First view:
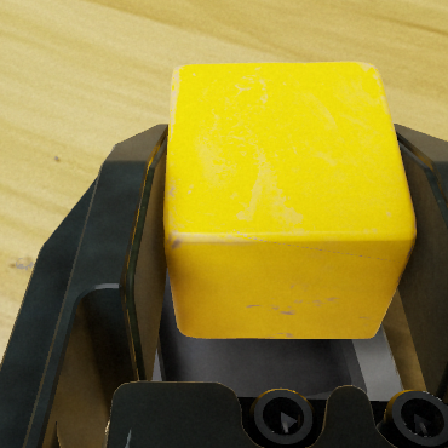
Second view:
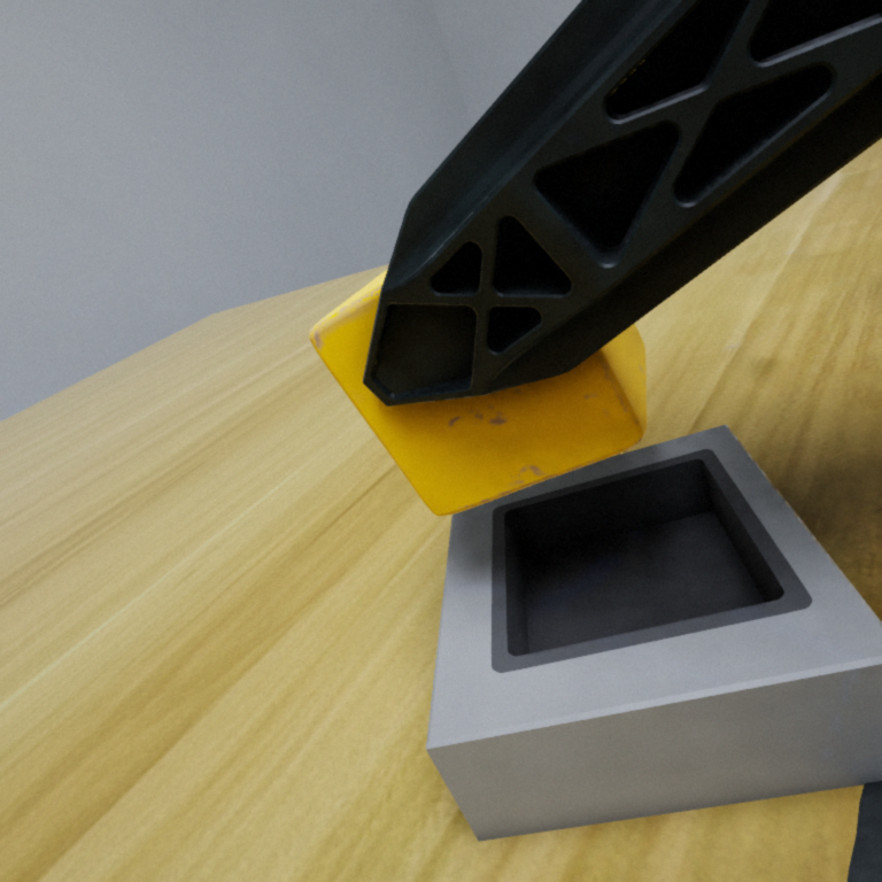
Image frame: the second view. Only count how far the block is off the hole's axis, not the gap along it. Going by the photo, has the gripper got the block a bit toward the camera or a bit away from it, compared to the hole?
A bit away from the camera, 8 mm.

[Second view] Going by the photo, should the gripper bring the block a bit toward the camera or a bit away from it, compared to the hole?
A bit toward the camera, 8 mm.

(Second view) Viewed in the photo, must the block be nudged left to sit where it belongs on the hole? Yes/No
No

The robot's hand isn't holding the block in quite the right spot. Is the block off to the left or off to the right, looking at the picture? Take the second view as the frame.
It's off to the left.

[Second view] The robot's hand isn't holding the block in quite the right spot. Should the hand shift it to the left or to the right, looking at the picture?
It should shift it to the right.

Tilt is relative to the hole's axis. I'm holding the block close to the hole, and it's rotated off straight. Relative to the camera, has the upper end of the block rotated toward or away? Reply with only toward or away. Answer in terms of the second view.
away

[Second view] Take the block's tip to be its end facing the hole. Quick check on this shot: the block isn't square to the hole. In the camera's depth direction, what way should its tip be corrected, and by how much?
Away from the camera, 3°

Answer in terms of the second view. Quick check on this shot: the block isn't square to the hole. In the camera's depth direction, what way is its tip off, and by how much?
Toward the camera, 3°

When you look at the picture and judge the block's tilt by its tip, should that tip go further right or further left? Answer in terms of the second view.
The tip should go further left.

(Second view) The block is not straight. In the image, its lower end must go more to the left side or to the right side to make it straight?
left

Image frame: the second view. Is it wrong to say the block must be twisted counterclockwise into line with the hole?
No

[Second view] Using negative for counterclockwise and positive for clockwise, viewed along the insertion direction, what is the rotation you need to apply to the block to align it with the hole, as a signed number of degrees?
-11°
